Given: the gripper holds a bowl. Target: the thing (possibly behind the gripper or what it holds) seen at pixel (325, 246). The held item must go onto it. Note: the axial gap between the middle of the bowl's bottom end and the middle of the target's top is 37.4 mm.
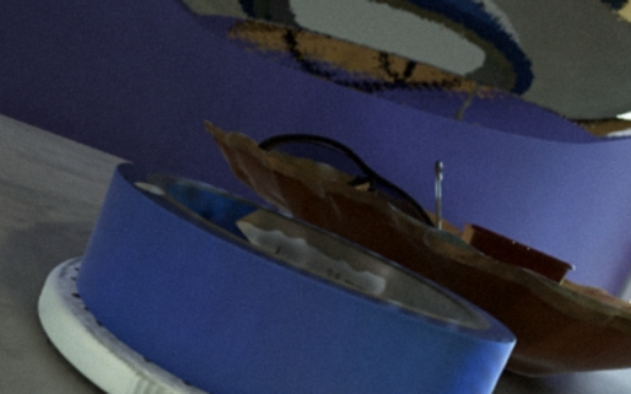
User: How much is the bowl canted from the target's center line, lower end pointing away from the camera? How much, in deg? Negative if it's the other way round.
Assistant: 4
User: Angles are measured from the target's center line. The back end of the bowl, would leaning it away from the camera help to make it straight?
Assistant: Yes
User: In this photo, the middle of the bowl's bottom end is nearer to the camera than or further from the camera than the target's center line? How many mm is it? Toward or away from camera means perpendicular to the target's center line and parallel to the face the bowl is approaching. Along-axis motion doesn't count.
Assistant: Unclear from this view: probably between 12.0 mm nearer and 0.0 mm. I'd look again from closer, or from another side.
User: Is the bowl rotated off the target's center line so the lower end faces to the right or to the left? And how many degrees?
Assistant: right, 7°
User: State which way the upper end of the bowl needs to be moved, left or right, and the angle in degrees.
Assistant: Right, 7 degrees
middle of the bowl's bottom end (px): (395, 86)
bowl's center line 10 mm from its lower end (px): (409, 38)
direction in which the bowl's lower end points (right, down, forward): [-0.28, 0.93, 0.23]
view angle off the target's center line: 84°
